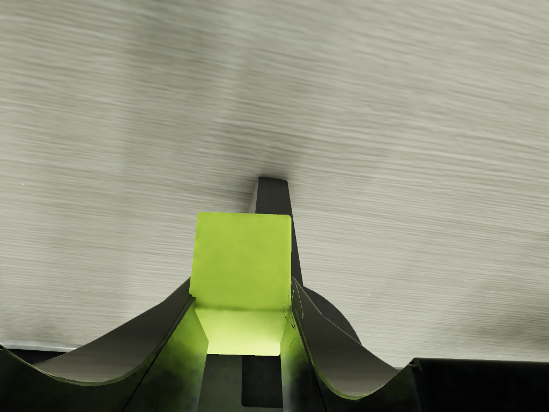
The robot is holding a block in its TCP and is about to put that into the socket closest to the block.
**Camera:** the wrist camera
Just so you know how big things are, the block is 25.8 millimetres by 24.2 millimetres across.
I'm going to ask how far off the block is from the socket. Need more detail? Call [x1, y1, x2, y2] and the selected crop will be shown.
[80, 82, 410, 412]
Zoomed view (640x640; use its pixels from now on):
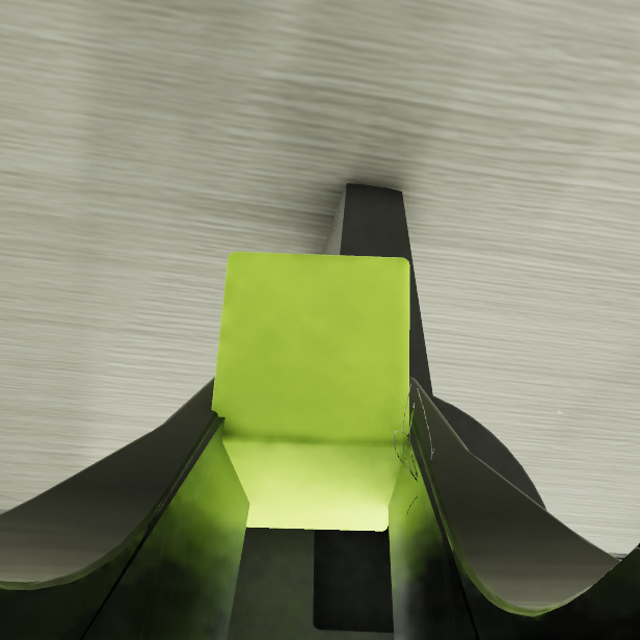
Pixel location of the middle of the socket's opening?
[386, 551]
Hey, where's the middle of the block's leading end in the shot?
[318, 453]
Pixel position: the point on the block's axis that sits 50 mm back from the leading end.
[314, 344]
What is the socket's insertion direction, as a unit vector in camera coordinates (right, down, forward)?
[-0.26, 0.59, 0.77]
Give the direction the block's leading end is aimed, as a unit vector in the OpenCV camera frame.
[-0.04, 0.48, 0.88]
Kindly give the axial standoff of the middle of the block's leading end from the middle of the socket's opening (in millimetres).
28.9 mm
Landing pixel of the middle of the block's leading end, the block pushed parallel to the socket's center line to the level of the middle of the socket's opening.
[288, 514]
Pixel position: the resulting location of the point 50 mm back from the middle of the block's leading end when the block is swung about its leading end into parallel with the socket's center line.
[398, 298]
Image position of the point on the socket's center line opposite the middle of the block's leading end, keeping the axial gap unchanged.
[430, 495]
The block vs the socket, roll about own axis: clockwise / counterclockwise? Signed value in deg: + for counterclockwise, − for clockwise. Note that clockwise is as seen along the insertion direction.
-1
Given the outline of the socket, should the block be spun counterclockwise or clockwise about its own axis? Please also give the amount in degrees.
Counterclockwise, 1°
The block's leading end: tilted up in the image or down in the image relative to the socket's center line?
Up
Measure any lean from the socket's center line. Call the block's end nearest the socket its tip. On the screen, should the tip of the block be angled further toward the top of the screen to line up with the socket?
No
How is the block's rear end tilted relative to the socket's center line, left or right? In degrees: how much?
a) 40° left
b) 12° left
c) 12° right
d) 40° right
b
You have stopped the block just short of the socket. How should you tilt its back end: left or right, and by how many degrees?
Right, 12°
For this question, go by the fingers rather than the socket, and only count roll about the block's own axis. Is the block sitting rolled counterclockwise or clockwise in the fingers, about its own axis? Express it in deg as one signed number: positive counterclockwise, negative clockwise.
0
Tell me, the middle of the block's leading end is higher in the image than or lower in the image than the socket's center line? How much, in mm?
Higher, 5.5 mm
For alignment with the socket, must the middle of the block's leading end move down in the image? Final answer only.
Yes
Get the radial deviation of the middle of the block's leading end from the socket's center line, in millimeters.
20.7 mm
